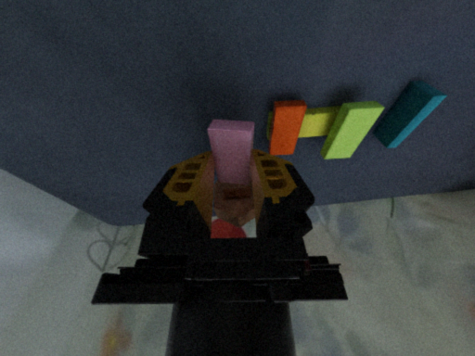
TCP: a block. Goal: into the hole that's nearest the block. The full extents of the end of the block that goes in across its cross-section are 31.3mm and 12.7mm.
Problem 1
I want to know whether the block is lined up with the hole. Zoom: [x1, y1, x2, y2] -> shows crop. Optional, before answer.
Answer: [180, 100, 300, 220]
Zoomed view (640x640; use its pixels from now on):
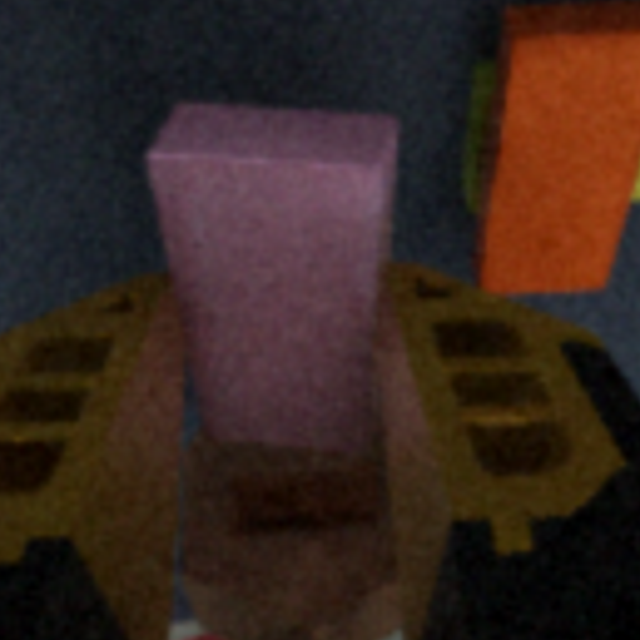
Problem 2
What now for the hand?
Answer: Twist the block 11.9 deg counterclockwise, as seen from its rear end. Then slide it straight in.
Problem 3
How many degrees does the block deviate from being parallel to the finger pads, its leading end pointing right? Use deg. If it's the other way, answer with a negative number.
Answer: 0.0
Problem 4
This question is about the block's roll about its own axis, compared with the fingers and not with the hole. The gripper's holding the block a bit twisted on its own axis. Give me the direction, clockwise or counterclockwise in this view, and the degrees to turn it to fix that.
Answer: Counterclockwise, 9.4°
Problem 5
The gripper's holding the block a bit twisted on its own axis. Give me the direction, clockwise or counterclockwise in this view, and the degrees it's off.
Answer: Clockwise, 9.4°
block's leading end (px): (293, 423)
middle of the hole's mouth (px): (303, 500)
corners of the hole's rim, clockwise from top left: (226, 478), (376, 466), (383, 524), (226, 535)
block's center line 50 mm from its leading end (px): (280, 209)
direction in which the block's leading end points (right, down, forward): [0.03, 0.61, 0.79]
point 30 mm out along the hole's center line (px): (294, 415)
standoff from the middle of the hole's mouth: 27.0 mm
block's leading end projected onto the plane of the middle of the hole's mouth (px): (302, 499)
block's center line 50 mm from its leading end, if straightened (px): (269, 213)
